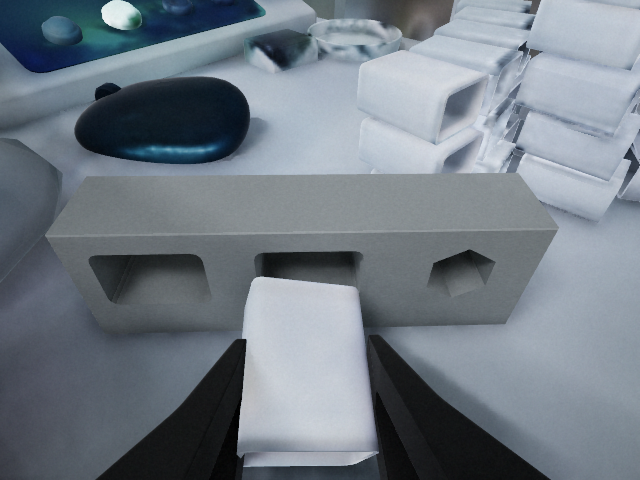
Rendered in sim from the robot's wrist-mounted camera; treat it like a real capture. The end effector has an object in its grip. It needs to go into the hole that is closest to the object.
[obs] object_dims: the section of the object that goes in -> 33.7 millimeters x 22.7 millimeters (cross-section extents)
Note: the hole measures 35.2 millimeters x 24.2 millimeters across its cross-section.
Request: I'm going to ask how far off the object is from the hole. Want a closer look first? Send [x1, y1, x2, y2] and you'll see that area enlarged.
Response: [100, 110, 470, 480]
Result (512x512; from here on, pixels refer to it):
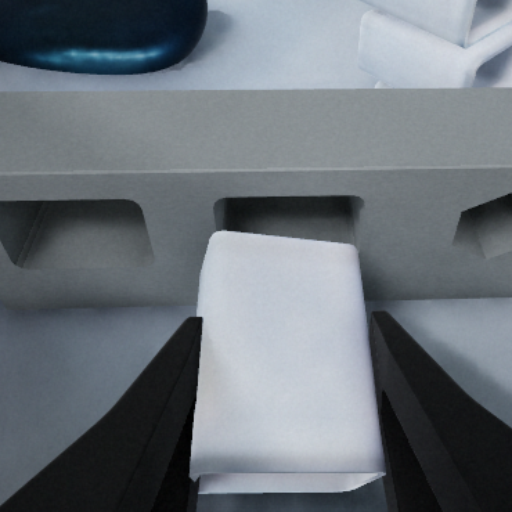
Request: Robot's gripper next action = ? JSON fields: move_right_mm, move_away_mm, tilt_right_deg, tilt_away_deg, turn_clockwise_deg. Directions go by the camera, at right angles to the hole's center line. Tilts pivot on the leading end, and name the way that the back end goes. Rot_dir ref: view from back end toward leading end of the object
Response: {"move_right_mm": 3.0, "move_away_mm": -0.5, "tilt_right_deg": 0, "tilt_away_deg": -11, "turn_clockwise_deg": -14}
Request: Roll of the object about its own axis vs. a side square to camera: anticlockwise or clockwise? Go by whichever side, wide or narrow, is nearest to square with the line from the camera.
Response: clockwise
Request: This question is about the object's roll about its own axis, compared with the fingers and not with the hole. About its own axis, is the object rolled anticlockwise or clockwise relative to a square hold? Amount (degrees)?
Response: clockwise, 14°
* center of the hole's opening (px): [289, 232]
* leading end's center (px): [277, 259]
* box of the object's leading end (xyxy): [199, 226, 361, 286]
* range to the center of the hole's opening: 13.3 cm
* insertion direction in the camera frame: [-0.04, -0.67, 0.74]
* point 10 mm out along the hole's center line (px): [290, 264]
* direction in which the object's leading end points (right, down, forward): [-0.04, -0.80, 0.60]
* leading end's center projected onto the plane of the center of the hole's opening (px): [277, 233]
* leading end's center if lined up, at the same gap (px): [290, 258]
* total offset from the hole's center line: 3.1 mm
